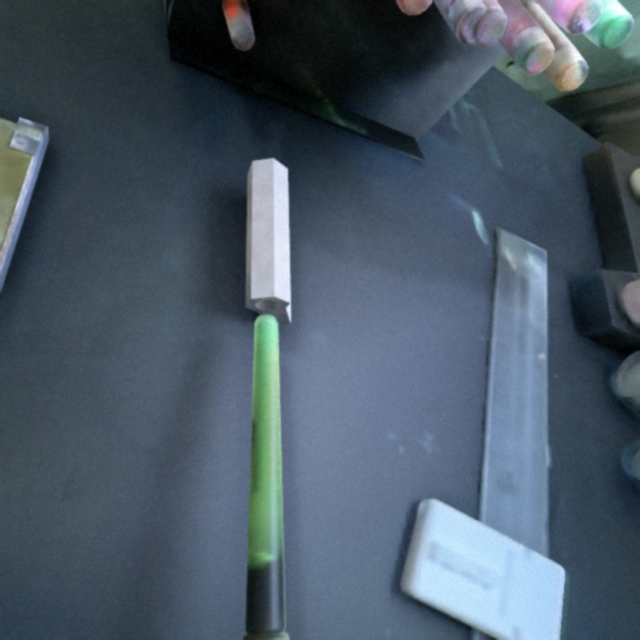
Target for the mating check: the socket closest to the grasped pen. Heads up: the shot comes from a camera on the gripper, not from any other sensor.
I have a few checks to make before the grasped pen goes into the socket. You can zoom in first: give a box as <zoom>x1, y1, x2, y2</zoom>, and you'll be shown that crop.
<zoom>210, 250, 350, 390</zoom>
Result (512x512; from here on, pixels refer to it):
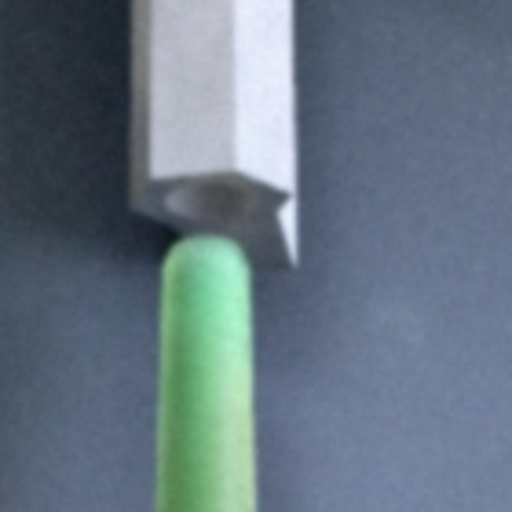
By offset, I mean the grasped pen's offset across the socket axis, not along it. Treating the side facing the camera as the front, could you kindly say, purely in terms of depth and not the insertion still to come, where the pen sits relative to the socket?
In front of it
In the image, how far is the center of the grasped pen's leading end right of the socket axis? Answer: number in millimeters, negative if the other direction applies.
-0.5
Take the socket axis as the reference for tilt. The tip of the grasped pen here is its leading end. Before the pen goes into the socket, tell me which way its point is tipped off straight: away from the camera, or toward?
Away
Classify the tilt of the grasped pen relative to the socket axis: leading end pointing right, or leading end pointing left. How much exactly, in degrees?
0°
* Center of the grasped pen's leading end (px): (206, 248)
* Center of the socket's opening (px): (212, 202)
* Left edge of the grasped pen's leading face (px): (166, 248)
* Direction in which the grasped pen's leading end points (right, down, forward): [-0.06, -0.86, 0.51]
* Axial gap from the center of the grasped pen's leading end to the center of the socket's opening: 6.1 mm
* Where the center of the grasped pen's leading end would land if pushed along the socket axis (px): (206, 189)
